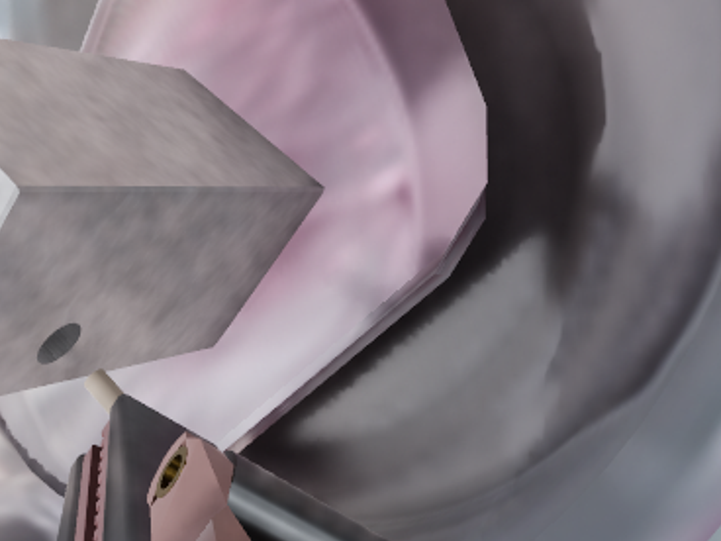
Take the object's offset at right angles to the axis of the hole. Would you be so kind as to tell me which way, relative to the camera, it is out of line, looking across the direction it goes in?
Away from the camera
